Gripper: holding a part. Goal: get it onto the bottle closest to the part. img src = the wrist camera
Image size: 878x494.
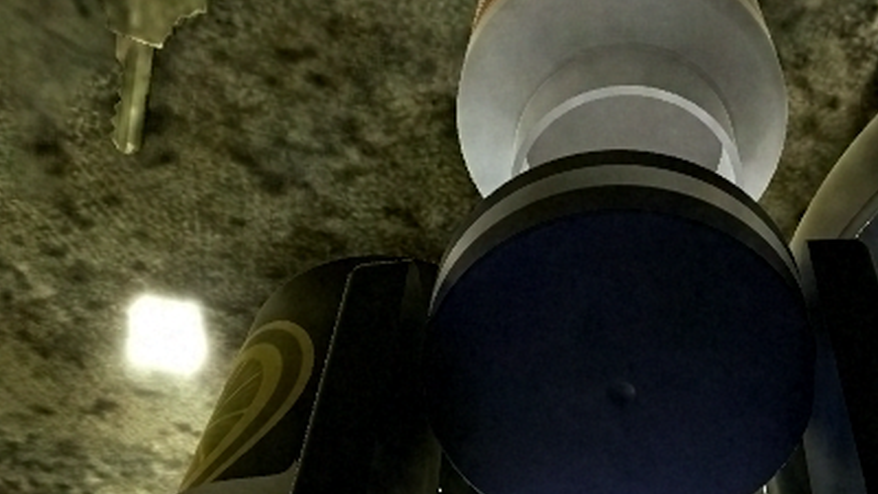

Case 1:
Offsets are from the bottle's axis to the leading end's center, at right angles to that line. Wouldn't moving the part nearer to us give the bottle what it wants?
No
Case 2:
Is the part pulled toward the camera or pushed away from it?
pulled
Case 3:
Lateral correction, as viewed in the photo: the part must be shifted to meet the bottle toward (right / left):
Right
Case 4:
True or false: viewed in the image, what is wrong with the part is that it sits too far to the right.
False
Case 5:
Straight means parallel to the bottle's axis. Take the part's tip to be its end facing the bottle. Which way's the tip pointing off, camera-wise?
Away from the camera.
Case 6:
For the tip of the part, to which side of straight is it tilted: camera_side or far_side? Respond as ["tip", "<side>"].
["tip", "far_side"]
